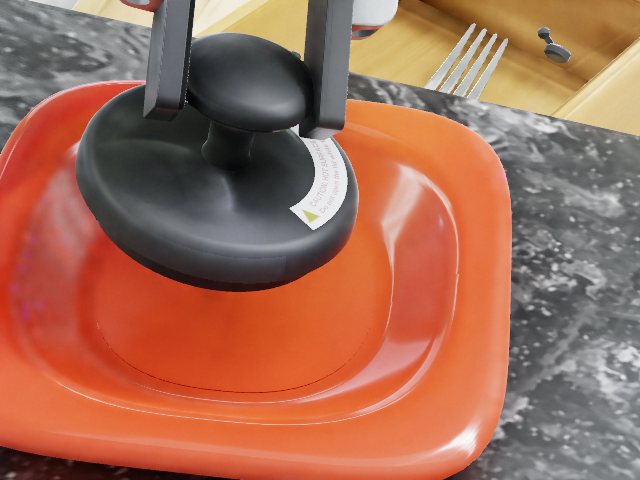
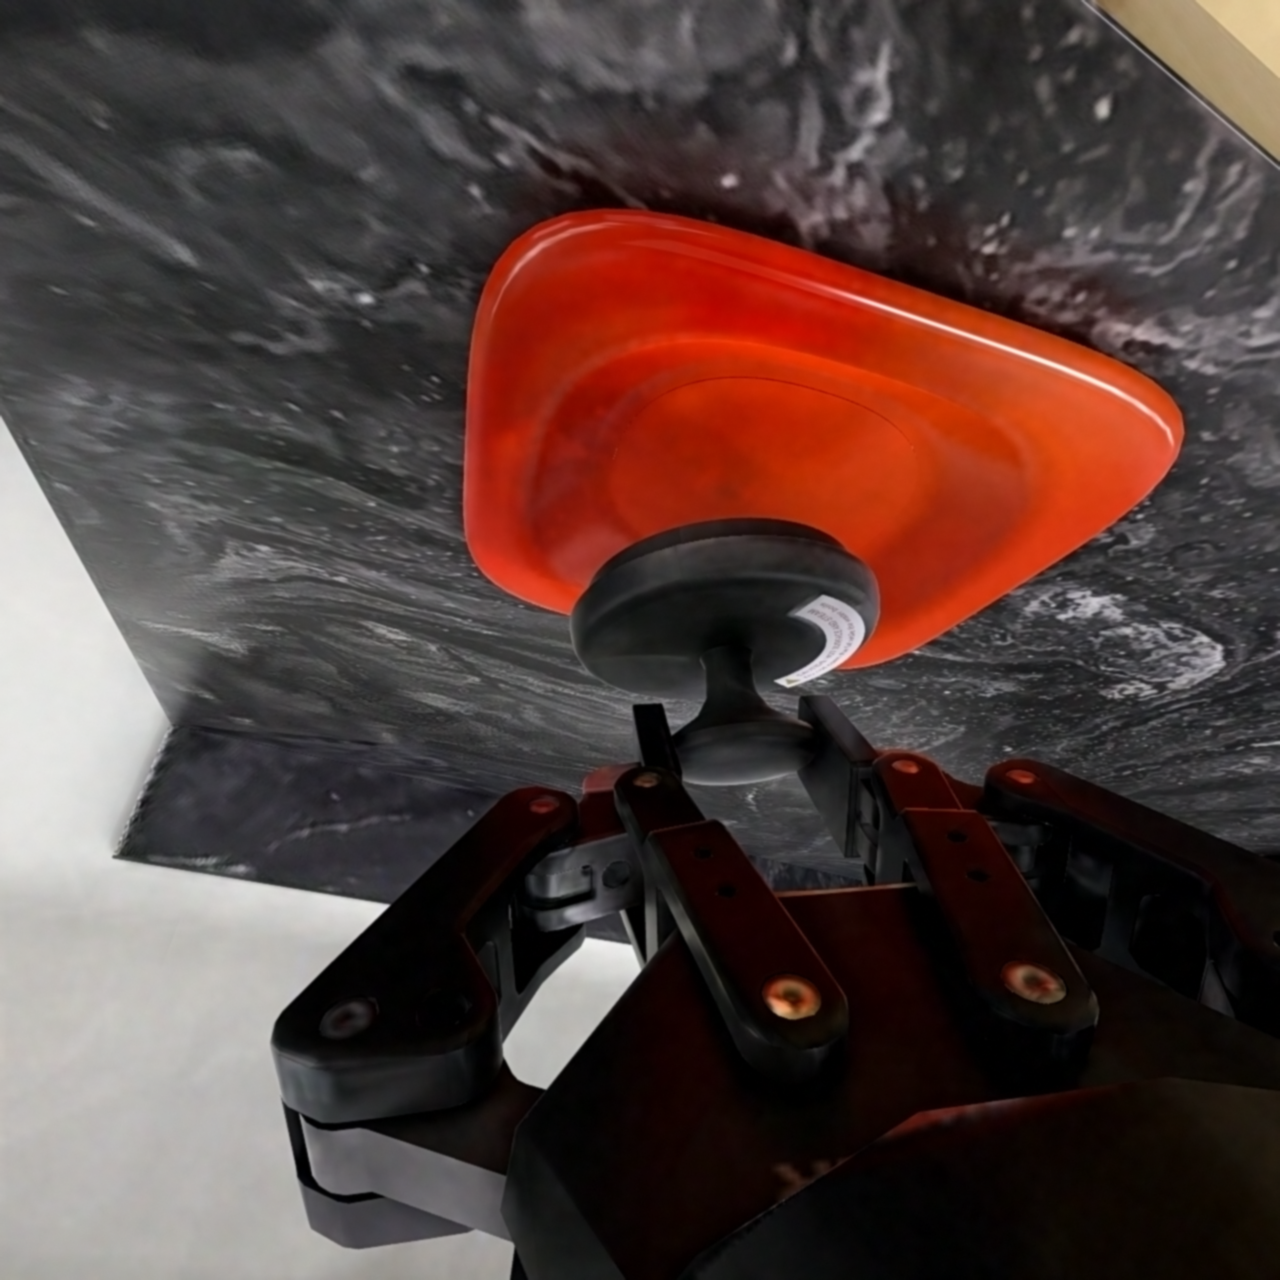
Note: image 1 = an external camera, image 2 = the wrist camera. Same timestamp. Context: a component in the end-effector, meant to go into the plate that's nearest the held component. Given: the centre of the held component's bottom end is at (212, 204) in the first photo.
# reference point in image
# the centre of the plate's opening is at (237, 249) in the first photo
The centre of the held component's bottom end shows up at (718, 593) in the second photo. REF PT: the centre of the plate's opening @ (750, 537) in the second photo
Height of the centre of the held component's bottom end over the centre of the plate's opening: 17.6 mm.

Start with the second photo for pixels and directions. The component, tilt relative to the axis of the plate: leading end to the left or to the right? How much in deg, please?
12 degrees left
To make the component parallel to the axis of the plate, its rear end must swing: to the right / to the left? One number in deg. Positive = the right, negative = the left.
-12
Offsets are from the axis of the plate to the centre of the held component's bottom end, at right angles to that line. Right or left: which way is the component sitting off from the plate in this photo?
left
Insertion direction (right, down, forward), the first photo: [-0.05, 0.73, 0.68]
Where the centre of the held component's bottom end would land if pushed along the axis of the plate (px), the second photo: (724, 535)
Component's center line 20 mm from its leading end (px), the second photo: (727, 666)
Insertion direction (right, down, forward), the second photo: [0.14, -0.90, 0.42]
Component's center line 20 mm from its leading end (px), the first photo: (228, 146)
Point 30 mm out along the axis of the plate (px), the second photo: (742, 640)
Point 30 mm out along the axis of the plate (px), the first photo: (238, 165)
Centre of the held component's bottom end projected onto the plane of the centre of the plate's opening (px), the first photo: (212, 252)
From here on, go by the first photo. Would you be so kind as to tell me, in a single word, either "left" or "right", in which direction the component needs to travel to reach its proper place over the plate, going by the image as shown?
right
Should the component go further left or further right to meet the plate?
right
